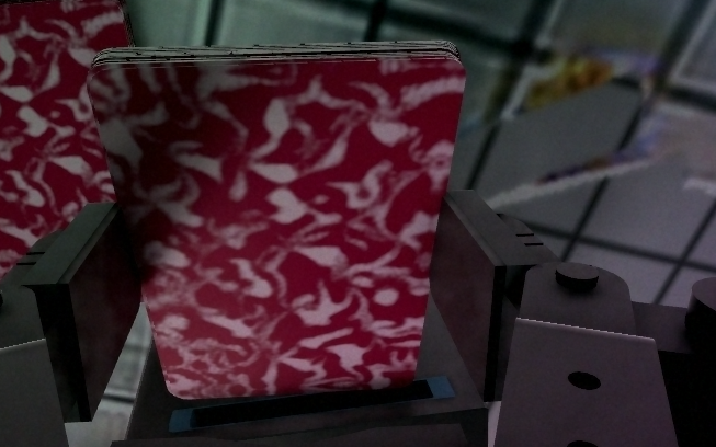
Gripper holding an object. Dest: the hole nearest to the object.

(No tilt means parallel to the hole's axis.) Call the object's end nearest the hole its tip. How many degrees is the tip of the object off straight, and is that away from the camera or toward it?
14°, away from the camera
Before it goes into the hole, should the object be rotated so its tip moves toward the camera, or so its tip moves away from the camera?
It should be rotated so its tip moves toward the camera.
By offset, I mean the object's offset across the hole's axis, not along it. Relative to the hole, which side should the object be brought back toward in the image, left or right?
Right
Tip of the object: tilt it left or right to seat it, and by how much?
Right by 5°
